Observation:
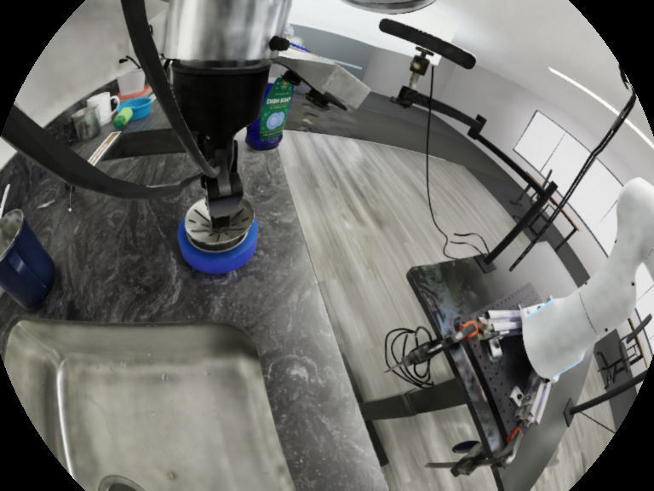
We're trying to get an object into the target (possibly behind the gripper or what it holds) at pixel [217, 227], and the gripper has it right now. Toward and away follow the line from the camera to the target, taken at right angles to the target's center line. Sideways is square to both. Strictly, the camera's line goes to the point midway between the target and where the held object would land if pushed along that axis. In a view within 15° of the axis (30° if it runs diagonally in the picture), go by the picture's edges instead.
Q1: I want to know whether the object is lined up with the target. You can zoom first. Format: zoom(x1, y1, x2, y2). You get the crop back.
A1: zoom(180, 150, 290, 260)
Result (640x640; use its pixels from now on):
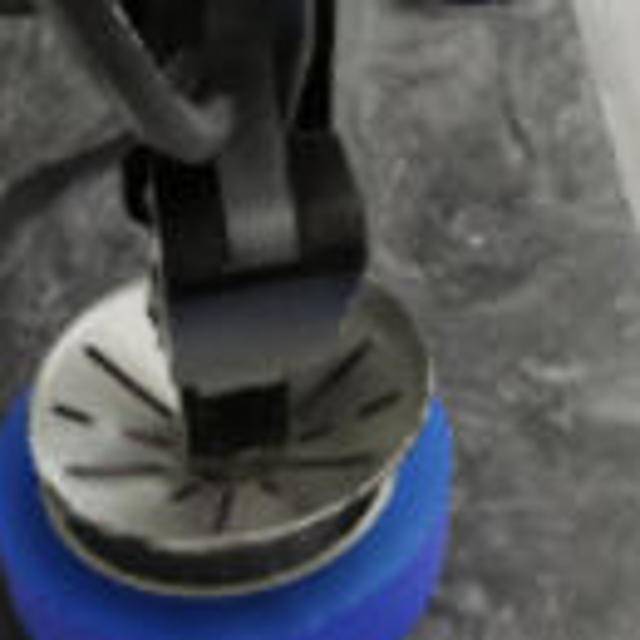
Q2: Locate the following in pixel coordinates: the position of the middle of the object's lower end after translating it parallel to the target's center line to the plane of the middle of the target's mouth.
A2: (239, 471)
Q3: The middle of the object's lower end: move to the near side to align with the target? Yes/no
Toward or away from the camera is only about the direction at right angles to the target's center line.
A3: No
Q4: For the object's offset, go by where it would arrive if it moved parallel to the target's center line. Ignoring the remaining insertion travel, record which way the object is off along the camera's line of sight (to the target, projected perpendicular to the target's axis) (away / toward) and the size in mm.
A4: Toward, 7 mm
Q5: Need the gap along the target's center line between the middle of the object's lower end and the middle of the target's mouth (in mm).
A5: 9 mm
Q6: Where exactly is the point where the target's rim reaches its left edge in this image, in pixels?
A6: (48, 468)
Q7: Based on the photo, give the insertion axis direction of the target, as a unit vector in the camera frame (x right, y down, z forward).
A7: [-0.26, 0.65, 0.72]
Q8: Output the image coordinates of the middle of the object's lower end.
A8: (237, 442)
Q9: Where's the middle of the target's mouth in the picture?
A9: (217, 450)
